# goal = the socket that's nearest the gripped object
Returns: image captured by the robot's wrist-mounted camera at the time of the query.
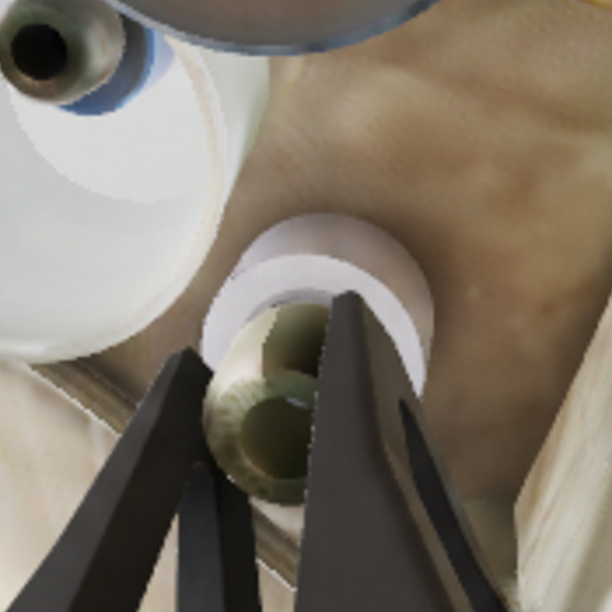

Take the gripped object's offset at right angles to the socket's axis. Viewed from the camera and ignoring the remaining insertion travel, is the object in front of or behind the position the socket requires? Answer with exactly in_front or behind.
in_front
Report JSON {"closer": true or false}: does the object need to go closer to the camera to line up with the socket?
{"closer": false}
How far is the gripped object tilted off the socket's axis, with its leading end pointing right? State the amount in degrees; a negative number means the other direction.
-1
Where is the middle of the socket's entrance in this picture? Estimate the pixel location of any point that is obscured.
(311, 361)
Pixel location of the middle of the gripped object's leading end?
(307, 370)
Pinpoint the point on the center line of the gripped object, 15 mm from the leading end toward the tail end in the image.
(287, 429)
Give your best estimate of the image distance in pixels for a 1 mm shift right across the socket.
5.5
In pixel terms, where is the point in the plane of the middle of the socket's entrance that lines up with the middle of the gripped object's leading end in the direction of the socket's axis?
(340, 286)
